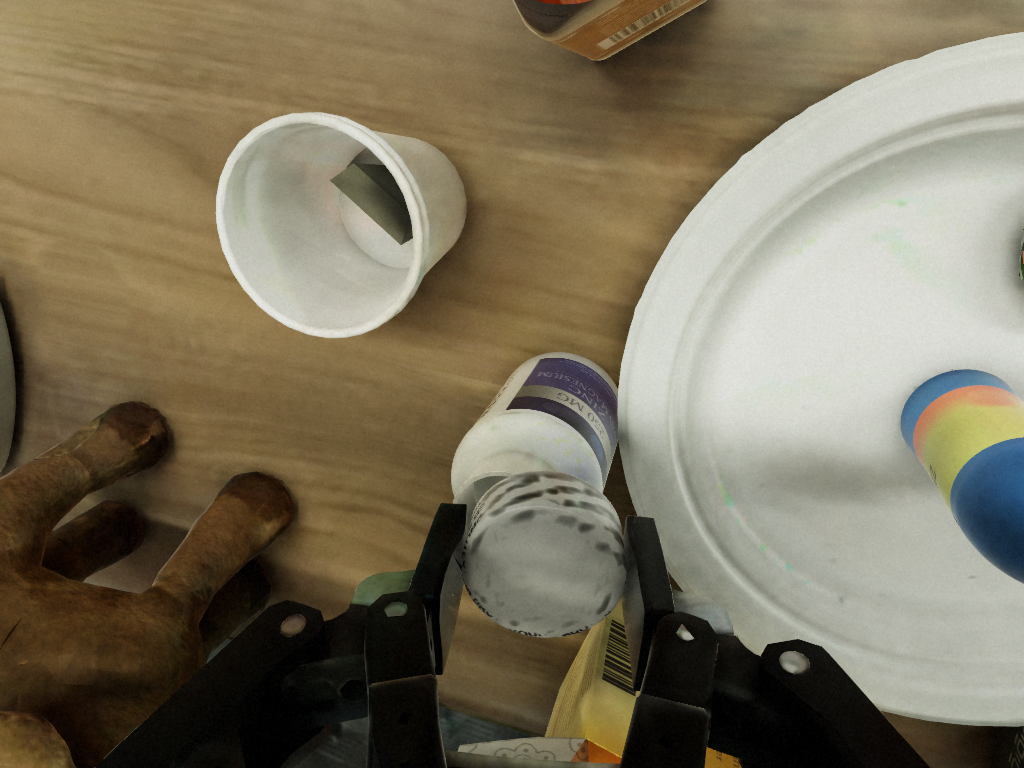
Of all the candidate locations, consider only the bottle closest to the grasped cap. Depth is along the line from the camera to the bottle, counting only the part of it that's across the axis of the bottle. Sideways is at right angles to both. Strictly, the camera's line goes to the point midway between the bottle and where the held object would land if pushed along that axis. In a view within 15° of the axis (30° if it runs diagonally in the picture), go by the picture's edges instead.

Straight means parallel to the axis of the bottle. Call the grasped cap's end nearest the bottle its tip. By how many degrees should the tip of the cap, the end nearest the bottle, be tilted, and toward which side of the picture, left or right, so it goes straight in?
10° to the right
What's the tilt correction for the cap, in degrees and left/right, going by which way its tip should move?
10° right
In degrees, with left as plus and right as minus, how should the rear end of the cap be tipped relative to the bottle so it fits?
+10°
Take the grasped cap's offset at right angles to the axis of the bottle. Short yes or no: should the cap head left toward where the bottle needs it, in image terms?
Yes
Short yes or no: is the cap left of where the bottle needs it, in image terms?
No
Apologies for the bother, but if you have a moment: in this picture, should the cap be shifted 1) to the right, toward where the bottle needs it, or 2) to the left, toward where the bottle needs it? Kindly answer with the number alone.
2
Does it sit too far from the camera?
No.
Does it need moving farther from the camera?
Yes.
